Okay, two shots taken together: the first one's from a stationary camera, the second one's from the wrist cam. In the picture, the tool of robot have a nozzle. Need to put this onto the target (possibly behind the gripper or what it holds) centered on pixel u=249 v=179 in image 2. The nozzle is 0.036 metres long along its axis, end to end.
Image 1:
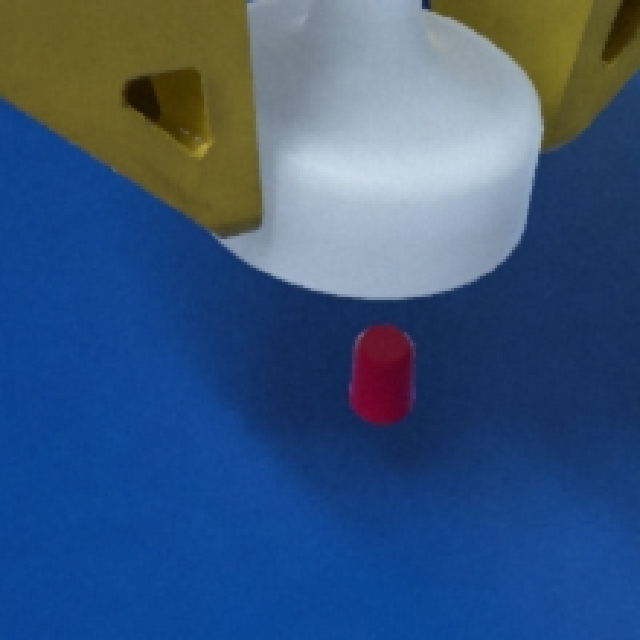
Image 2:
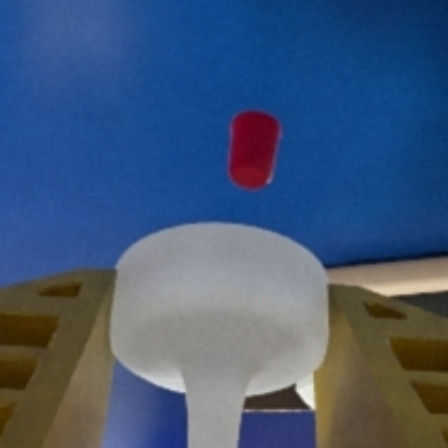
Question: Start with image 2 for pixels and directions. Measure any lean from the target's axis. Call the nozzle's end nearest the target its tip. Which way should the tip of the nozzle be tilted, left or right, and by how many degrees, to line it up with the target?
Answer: Right, 3.7 degrees

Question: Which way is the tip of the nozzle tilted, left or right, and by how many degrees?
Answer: Left, 3.7 degrees

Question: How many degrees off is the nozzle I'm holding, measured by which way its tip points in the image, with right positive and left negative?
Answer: -3.7°

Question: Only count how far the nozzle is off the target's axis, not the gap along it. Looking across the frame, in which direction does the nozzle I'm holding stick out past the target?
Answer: To the left.

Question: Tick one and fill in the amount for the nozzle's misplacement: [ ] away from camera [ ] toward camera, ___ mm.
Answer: Toward camera, 1.8 mm

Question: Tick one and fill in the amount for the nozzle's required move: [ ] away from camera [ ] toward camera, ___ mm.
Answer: Away from camera, 1.8 mm

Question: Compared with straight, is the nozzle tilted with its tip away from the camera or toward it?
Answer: It's tilted with its tip away from the camera.
